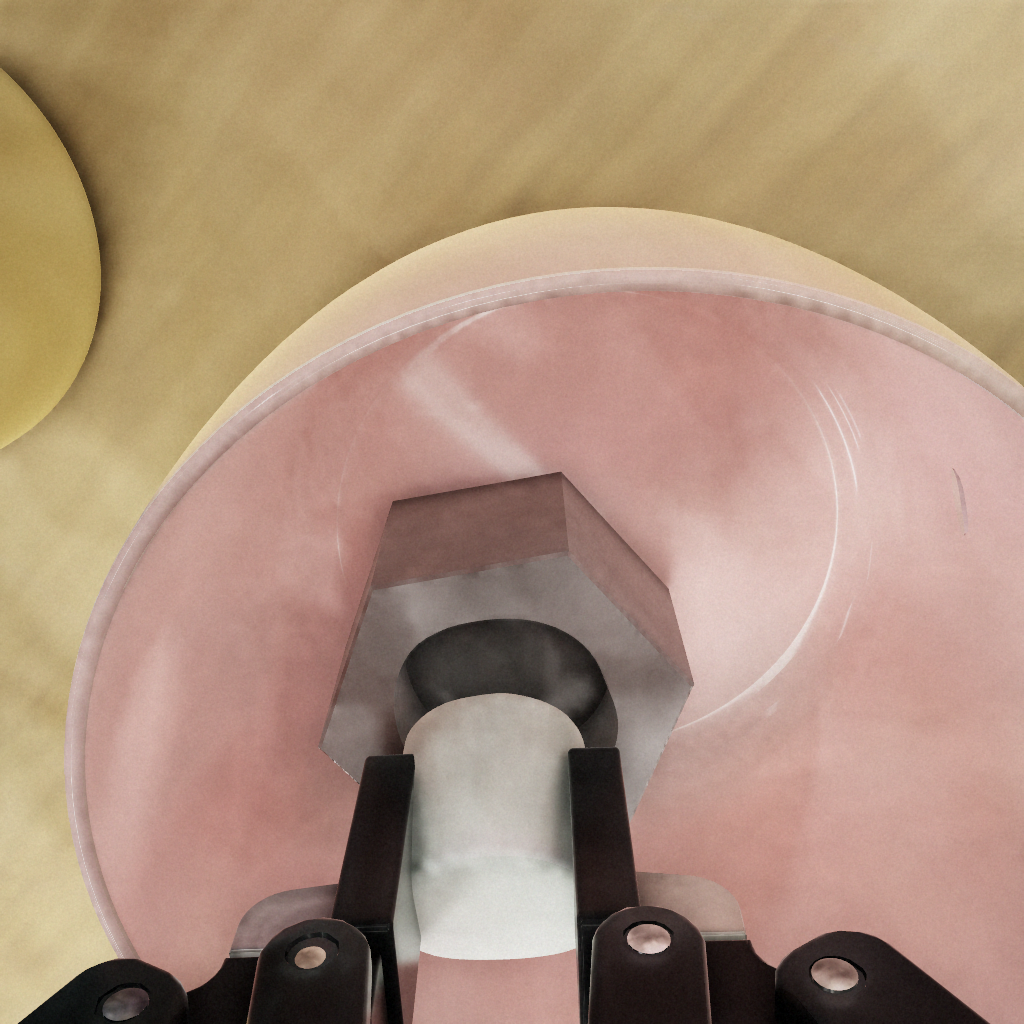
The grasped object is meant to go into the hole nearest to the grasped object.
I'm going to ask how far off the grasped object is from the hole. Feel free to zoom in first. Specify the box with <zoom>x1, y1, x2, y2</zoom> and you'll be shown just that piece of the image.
<zoom>170, 564, 630, 1024</zoom>
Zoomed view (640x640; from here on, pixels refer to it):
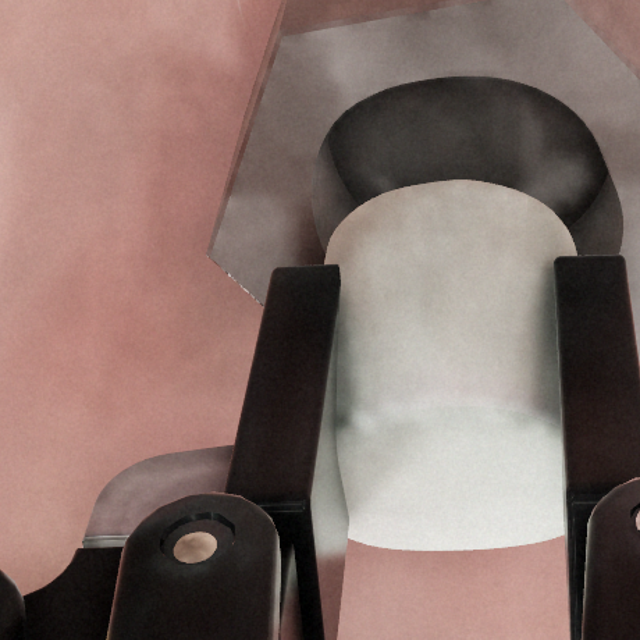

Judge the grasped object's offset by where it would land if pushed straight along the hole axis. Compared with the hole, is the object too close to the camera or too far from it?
Too far

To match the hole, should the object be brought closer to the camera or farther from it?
Closer

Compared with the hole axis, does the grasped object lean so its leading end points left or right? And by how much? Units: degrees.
left, 1 degree

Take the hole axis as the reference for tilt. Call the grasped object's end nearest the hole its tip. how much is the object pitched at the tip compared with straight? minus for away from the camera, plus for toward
+19°

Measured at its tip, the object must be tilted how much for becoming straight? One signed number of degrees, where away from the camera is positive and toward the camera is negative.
+19°

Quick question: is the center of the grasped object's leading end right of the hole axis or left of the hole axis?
left

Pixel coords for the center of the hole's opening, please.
(464, 214)

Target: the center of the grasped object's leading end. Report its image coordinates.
(455, 252)

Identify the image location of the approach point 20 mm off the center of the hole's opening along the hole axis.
(462, 323)

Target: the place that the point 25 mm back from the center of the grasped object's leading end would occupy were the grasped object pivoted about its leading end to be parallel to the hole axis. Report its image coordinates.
(451, 401)

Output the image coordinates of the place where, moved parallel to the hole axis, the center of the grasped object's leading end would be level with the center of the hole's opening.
(455, 233)

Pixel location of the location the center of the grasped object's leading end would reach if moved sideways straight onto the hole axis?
(463, 233)
